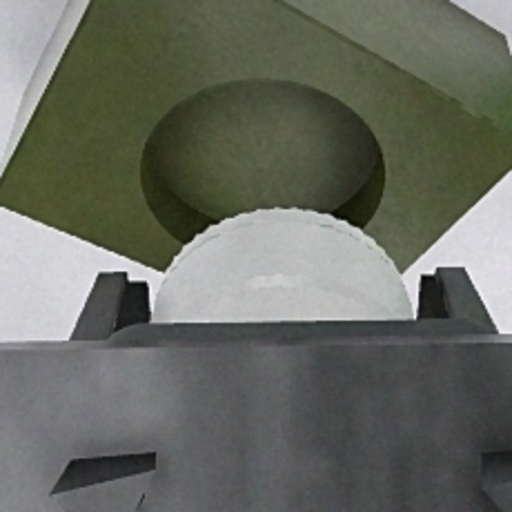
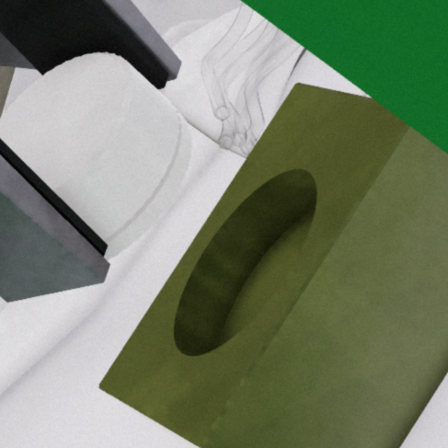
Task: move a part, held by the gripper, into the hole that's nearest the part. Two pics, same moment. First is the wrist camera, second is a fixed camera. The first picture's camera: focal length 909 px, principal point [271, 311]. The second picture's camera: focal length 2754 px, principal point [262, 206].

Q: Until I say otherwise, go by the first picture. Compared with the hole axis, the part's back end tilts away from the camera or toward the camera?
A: Toward
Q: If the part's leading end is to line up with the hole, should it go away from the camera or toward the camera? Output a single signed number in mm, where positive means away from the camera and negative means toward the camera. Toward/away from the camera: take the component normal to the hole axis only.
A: -0.7
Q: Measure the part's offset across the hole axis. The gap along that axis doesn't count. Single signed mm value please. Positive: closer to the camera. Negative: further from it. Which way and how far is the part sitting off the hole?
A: -0.7
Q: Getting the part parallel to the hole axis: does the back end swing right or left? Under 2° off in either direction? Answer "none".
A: none
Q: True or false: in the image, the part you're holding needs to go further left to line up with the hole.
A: True
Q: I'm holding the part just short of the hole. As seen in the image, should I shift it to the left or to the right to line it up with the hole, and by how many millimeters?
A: To the left, 3.4 mm
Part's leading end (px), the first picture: [281, 319]
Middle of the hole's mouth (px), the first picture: [262, 182]
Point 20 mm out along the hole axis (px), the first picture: [260, 265]
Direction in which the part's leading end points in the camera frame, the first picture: [-0.01, -0.57, 0.82]
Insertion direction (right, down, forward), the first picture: [0.01, -0.75, 0.66]
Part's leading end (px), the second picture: [112, 190]
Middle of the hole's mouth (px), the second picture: [244, 261]
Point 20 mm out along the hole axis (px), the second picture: [163, 205]
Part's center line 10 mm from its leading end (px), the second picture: [78, 158]
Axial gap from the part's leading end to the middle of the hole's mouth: 30.6 mm
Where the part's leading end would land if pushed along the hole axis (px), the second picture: [237, 276]
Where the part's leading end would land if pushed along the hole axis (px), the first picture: [282, 186]
